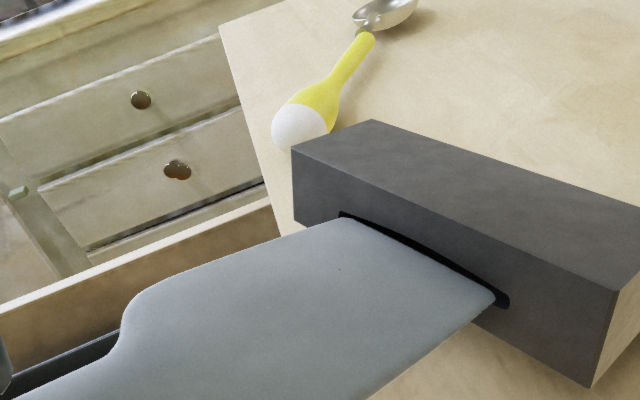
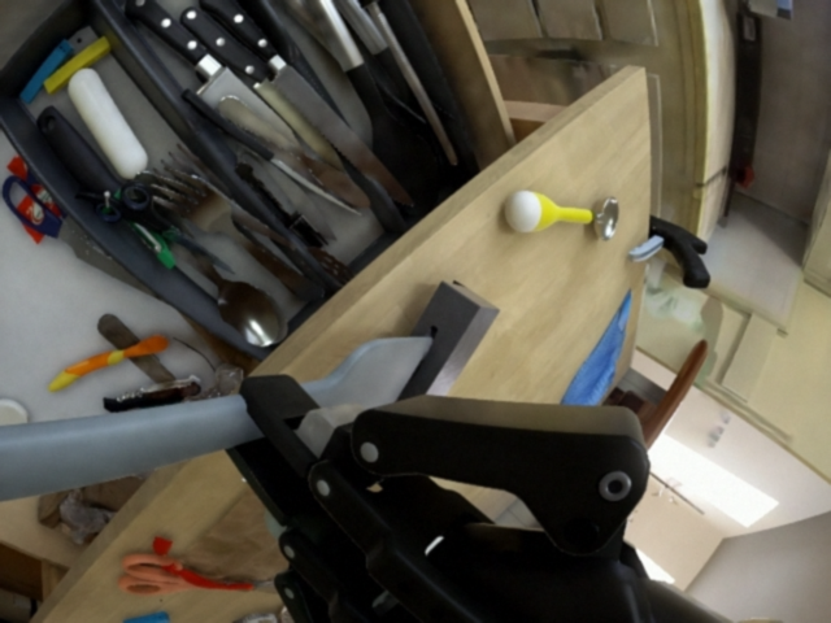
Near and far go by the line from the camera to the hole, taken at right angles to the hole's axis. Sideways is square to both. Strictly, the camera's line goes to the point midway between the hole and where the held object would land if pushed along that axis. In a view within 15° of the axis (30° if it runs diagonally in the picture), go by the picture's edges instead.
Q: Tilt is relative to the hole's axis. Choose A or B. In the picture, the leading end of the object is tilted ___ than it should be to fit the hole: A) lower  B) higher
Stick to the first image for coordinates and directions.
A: A

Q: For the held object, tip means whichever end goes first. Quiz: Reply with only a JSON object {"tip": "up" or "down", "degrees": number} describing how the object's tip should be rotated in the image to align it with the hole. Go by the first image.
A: {"tip": "up", "degrees": 2}

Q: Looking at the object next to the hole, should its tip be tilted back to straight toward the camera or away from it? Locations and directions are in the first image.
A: Its tip should be tilted back toward the camera.

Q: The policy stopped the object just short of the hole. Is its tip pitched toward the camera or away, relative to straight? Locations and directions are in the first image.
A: Its tip is pitched away from the camera.

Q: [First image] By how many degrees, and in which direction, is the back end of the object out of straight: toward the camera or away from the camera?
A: 2°, toward the camera

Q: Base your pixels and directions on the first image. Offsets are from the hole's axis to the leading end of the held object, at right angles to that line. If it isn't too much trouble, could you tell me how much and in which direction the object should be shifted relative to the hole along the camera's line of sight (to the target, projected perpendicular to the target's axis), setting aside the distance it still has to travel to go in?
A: 3.1 mm away from the camera
